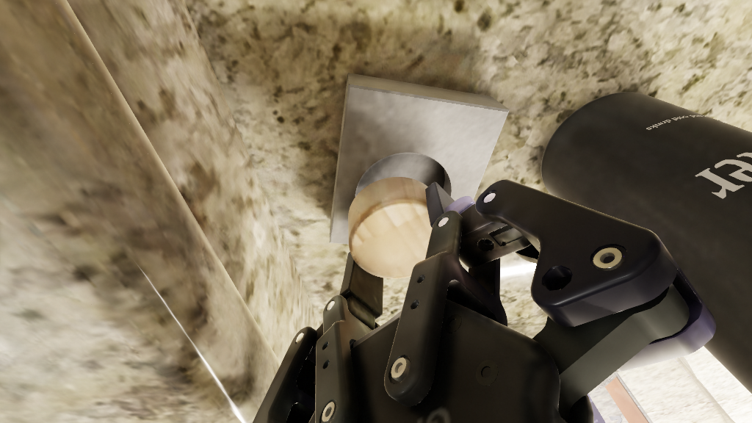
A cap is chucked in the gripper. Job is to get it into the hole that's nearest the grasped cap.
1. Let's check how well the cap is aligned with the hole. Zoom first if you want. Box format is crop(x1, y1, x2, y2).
crop(310, 90, 510, 290)
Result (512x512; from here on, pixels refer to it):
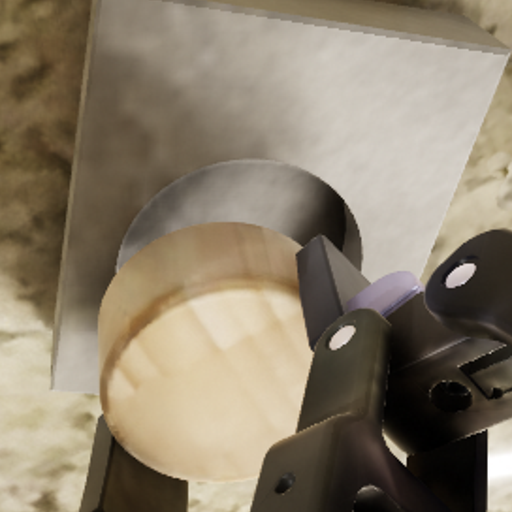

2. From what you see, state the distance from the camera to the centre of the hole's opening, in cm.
18.1 cm

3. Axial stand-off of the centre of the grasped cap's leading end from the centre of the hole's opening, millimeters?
10 mm

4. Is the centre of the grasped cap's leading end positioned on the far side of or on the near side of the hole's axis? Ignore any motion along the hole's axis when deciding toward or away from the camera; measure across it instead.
Far side

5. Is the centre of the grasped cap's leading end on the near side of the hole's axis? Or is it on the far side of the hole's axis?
Far side

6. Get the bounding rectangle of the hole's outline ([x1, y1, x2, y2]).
[116, 159, 362, 370]

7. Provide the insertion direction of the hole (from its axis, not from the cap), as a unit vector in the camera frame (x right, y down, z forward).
[-0.09, -0.57, 0.82]

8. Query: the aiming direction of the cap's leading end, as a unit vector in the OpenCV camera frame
[-0.08, -0.57, 0.82]

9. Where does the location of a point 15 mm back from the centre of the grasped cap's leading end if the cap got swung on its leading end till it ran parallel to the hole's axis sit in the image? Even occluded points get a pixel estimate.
(225, 367)

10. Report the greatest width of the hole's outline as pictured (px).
249

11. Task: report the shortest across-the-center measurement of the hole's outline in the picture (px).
207

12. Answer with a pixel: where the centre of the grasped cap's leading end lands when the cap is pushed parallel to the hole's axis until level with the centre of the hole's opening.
(209, 297)

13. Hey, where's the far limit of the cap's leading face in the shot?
(239, 407)

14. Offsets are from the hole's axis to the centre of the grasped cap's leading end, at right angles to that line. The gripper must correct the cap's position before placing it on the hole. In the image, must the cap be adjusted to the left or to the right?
To the right

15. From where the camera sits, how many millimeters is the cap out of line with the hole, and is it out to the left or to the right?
8 mm, to the left

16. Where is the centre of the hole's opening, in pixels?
(240, 273)

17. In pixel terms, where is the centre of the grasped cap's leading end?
(215, 323)

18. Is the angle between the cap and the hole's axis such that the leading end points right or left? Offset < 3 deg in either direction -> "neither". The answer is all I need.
neither

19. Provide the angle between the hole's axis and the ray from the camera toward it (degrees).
34

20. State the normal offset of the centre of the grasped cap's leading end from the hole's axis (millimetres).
9
